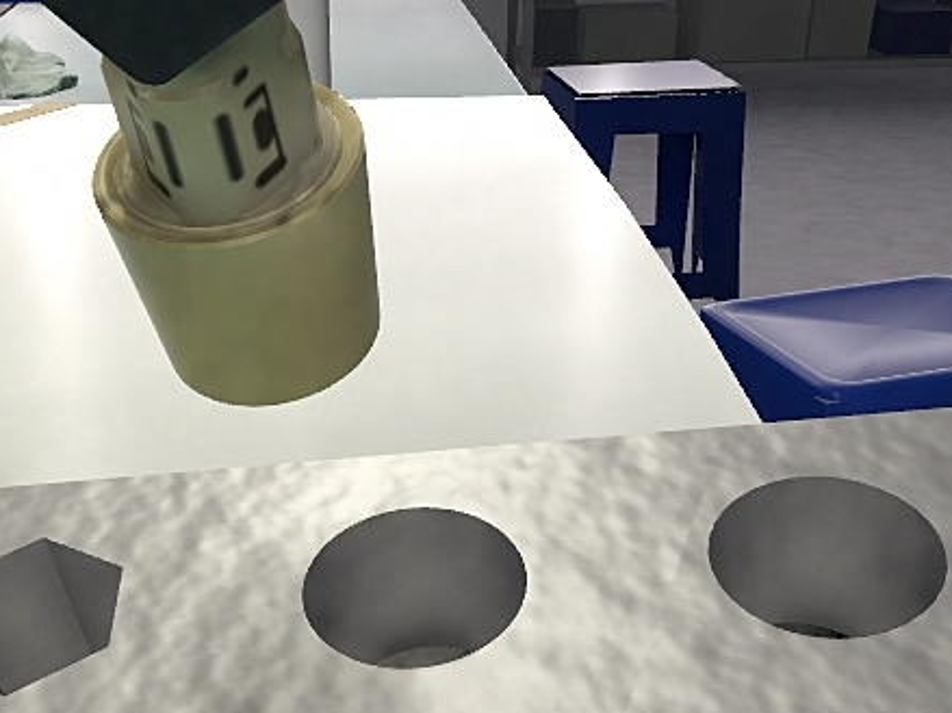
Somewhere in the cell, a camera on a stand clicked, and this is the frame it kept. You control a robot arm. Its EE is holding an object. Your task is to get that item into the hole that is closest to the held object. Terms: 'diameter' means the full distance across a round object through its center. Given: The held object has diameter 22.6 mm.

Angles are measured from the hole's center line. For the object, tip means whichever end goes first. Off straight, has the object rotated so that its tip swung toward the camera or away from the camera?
Away from the camera

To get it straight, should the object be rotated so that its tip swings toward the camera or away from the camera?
Toward the camera

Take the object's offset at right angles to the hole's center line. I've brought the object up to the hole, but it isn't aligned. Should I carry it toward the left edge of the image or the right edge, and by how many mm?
The right edge, 10 mm

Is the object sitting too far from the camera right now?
Yes

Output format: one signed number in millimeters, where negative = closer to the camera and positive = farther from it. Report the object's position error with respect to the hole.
3

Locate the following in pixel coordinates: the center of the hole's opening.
[413, 583]

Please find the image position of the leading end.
[274, 331]

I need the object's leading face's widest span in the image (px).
216

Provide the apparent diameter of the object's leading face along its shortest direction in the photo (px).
145

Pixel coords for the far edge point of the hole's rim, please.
[398, 508]

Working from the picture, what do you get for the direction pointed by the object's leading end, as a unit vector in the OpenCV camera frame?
[0.15, 0.56, 0.82]

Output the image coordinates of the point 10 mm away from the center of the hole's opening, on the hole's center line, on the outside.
[404, 517]

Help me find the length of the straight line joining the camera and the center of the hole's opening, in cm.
14.8 cm

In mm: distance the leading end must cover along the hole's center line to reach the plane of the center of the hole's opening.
33 mm

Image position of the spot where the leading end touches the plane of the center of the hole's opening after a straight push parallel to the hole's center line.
[324, 576]

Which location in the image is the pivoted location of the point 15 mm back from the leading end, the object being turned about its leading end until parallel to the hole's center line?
[244, 184]

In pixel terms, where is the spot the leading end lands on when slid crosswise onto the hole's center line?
[380, 335]
